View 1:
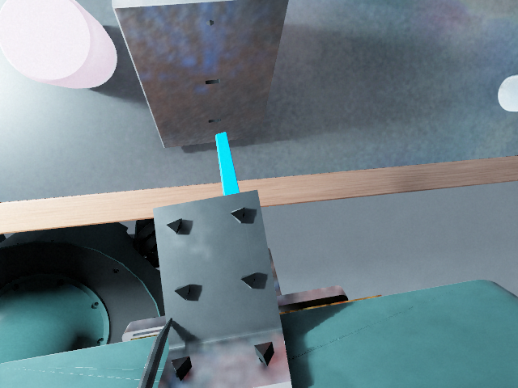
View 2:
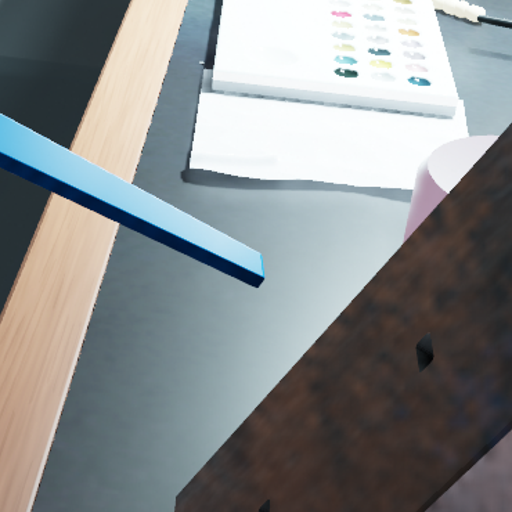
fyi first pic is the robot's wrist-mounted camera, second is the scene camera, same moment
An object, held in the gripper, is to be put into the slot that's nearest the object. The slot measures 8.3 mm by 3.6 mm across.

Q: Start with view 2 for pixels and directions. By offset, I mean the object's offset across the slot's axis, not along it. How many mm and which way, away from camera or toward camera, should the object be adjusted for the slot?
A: 1.5 mm toward the camera.
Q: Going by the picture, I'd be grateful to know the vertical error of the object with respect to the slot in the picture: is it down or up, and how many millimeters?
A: Down, 3.4 mm
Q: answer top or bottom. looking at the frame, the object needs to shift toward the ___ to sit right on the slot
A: top
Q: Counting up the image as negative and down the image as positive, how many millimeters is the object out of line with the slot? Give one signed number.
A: +3.4 mm
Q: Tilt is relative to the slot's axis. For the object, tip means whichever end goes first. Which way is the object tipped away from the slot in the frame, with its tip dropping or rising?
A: rising
